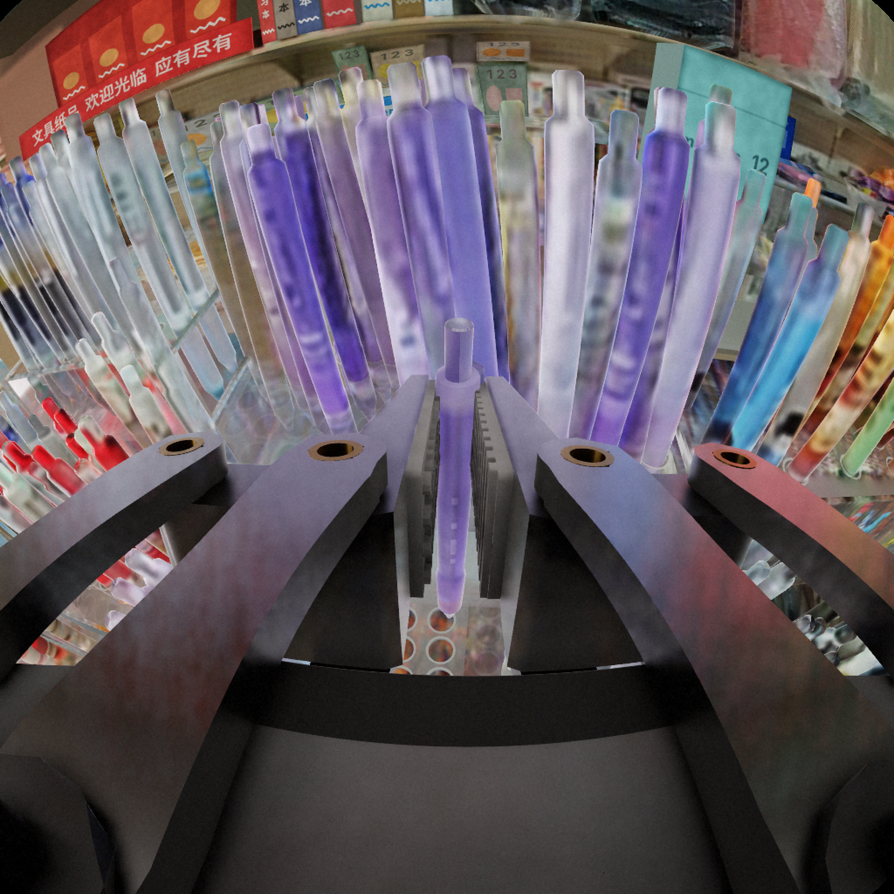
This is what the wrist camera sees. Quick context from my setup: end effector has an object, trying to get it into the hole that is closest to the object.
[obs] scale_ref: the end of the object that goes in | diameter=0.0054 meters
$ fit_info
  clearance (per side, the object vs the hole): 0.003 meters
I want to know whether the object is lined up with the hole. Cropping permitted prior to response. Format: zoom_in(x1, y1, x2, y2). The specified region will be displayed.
zoom_in(400, 570, 500, 670)
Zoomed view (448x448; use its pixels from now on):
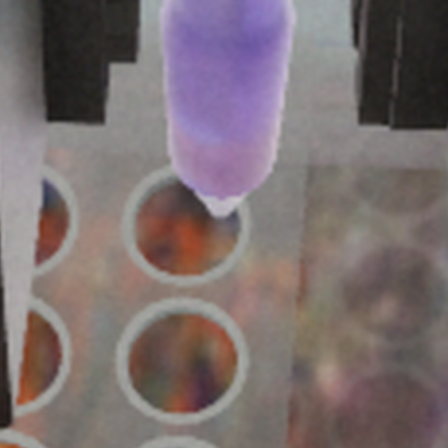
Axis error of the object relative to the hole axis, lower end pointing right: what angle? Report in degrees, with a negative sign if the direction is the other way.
-5
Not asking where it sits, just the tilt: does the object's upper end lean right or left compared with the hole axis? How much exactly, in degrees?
5 degrees right
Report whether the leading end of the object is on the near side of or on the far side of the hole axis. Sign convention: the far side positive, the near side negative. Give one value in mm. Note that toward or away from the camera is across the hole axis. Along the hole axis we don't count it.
-0.7
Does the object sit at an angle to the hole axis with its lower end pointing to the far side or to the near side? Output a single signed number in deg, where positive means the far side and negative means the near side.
-6
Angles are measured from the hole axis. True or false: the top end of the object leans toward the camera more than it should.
False
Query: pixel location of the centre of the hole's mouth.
(186,224)
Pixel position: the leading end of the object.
(220,212)
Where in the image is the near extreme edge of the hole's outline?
(196,275)
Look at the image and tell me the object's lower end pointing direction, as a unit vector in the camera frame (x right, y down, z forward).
[-0.01, 0.71, 0.70]
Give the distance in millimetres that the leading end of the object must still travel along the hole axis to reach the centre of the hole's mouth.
4.4 mm
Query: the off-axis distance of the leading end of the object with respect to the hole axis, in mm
3.8
